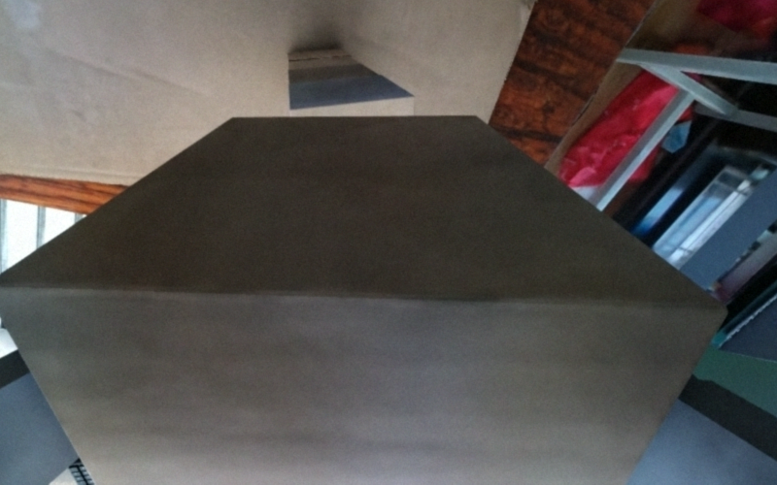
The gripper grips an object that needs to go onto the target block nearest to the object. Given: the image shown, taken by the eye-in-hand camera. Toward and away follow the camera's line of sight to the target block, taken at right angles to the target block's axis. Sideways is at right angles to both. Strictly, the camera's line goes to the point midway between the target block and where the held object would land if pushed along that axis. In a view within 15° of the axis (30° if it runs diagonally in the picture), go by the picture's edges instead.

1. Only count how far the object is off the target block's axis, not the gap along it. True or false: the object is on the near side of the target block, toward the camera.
True

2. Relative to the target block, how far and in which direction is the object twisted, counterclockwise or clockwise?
It's twisted 3° clockwise.

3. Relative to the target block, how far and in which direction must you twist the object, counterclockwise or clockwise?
Twist it 3° counterclockwise.

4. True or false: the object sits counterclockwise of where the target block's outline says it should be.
False.

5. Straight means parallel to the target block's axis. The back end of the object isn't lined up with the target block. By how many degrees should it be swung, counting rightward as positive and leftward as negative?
+10°

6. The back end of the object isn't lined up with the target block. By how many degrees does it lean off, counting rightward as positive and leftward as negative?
-10°

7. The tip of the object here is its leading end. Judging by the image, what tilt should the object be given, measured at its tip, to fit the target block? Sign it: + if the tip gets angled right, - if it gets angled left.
-10°

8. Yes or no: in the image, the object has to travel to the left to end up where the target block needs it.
No

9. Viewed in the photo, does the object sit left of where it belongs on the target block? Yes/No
Yes

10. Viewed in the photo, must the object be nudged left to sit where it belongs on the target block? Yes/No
No

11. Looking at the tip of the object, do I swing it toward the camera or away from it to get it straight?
Toward
